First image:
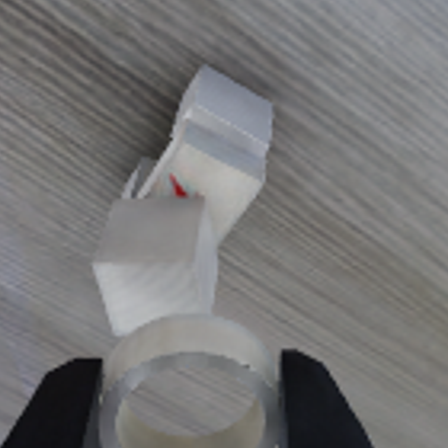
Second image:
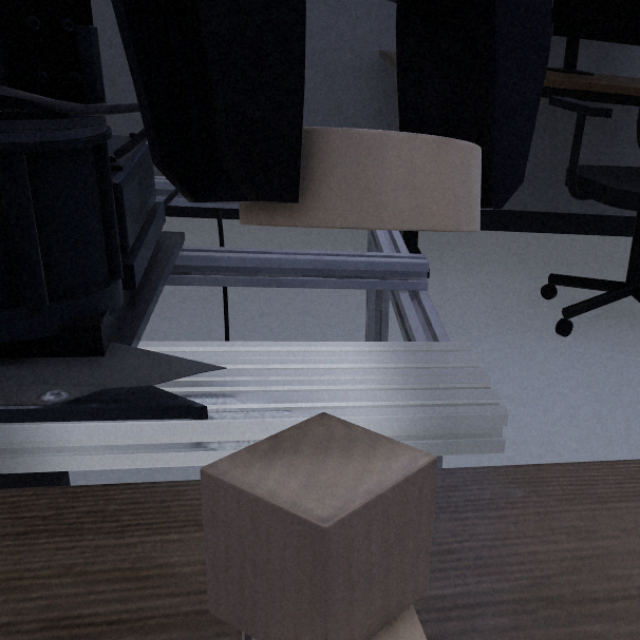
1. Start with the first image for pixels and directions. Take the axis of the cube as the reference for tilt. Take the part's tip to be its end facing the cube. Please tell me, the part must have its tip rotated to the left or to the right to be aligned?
To the right.
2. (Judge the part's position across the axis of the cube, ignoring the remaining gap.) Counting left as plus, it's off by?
-14.6 mm
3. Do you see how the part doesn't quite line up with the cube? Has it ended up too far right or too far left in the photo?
It's ended up too far right.
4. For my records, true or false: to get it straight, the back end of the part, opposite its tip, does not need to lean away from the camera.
False
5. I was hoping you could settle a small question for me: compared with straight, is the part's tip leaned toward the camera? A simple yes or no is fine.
No
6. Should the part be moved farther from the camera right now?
Yes
